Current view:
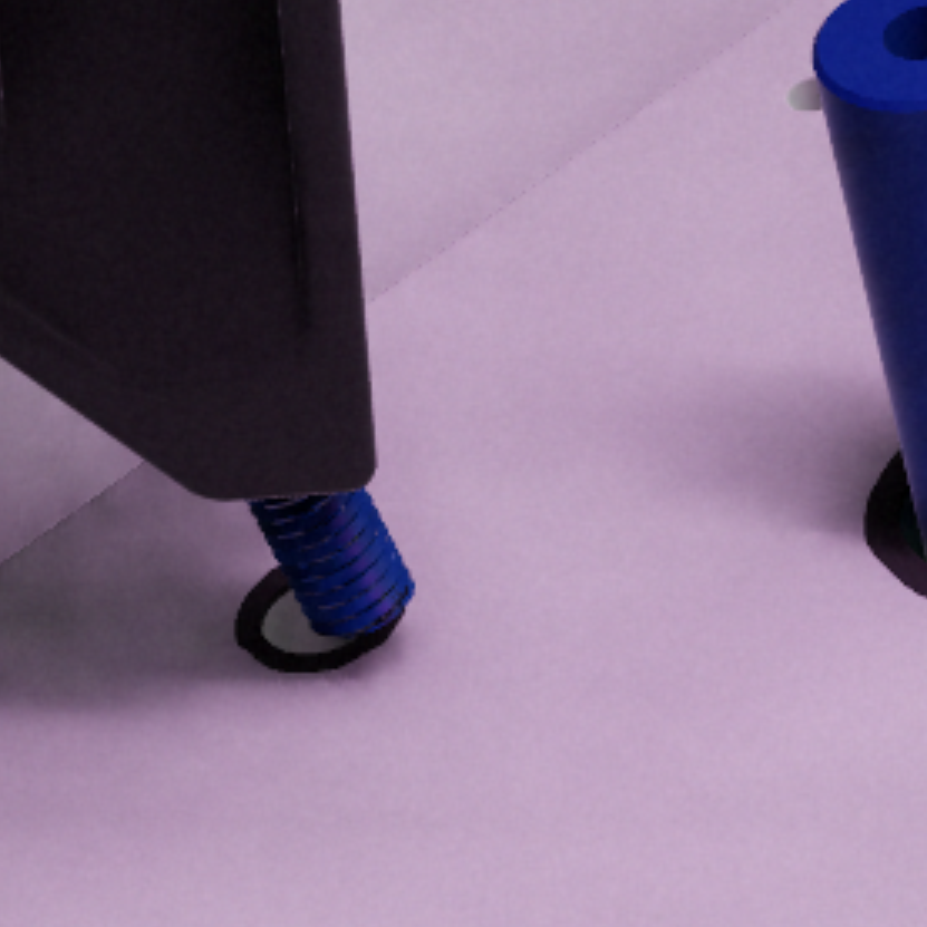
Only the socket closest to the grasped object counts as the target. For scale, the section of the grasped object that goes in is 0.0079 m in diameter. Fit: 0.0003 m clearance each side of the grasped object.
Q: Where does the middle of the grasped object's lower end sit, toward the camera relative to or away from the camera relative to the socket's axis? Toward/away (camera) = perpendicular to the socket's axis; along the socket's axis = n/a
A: Toward

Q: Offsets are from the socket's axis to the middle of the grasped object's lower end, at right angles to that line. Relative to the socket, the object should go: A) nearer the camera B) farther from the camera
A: B

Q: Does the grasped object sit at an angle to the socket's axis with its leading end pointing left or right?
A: Right

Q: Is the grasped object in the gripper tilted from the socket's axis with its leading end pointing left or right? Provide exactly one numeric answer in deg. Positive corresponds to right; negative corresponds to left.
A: +10

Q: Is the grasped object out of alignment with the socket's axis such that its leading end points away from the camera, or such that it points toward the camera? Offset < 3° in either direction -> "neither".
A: Toward

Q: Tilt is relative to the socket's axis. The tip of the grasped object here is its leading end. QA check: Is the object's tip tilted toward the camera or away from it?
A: The tip is tilted 10° toward the camera.
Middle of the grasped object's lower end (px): (363, 607)
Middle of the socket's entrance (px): (320, 611)
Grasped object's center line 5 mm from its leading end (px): (335, 550)
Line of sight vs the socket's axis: 50°
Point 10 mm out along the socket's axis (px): (289, 505)
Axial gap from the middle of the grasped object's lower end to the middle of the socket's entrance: 4.0 mm
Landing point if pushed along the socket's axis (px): (376, 649)
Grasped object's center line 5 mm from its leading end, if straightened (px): (348, 553)
